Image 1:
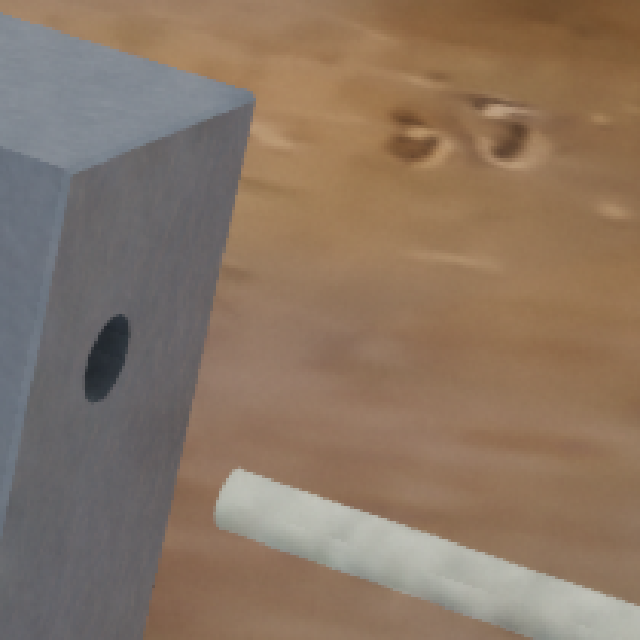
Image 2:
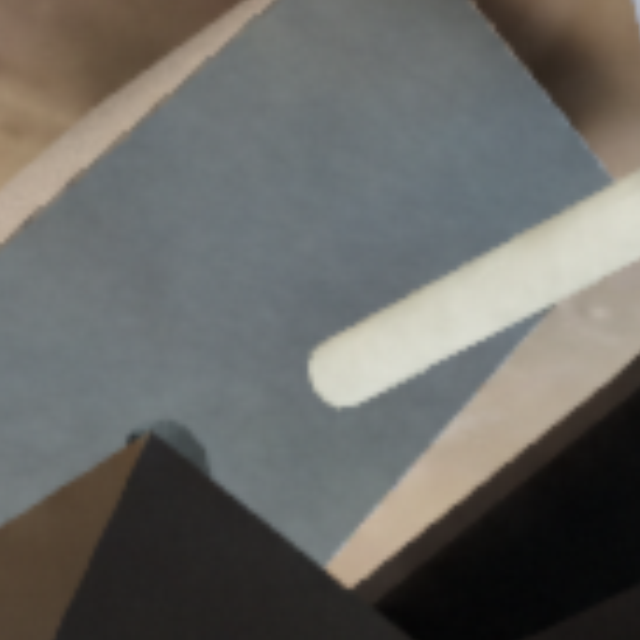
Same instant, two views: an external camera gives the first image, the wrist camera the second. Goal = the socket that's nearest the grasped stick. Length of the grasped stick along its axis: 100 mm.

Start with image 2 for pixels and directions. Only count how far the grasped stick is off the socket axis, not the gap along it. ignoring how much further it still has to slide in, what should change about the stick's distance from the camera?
make it closer
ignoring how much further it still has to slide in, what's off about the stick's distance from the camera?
it's too far
